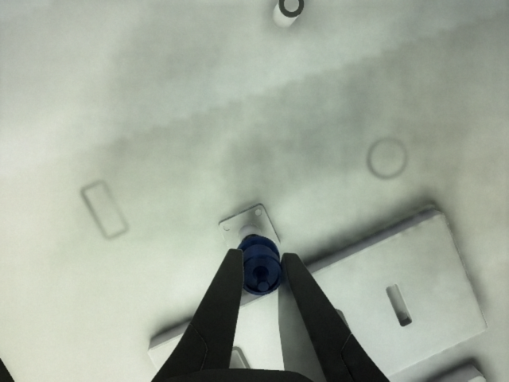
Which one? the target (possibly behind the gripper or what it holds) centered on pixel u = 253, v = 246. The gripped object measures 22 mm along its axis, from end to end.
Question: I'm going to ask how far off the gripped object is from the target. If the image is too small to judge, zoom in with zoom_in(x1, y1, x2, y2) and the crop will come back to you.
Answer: zoom_in(210, 200, 310, 300)
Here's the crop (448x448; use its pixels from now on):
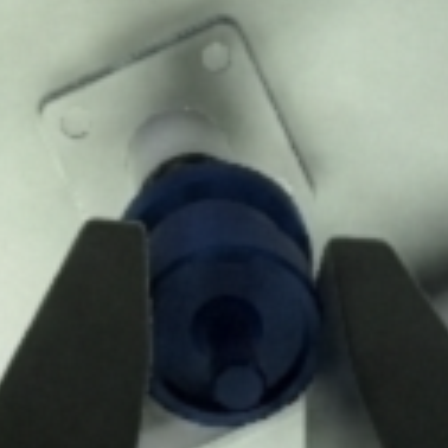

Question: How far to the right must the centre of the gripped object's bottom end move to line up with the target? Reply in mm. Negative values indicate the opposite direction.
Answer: -0.3

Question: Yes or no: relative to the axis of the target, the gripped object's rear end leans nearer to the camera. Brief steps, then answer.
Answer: Leading end at [210, 251]
20 mm back along its center line: [236, 375]
If it were straight, that would be at [238, 343]
The difference has a component of 30.7 px further from the camera
At about 14.99 px/mm, that's 30.7 / 14.99 = 2.0 mm
Its rear end leans asin(2.0 / 20) = 6° that way, so its leading end points nearer to the camera
Final answer: No

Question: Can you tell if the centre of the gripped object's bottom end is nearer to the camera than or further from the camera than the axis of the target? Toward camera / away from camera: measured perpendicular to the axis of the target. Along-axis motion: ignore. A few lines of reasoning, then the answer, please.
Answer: Leading end at [210, 251], target at [193, 210]
Gap along the axis ≈ 1.4 mm
Pushed straight on, it lands at [208, 245]
Its miss has a component of 38.0 px further from the camera
Scale that way ≈ 13.13 px/mm
Offset = 38.0 / 13.13 = 2.9 mm
Final answer: Further

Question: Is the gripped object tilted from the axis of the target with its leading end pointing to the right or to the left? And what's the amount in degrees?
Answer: 2 degrees right

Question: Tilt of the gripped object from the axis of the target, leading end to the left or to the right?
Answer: Right
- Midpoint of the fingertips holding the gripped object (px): [206, 280]
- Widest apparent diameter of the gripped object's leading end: 198 px
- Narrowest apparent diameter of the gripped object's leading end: 182 px
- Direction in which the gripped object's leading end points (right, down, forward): [-0.08, -0.26, 0.96]
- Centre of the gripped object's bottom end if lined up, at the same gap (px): [195, 215]
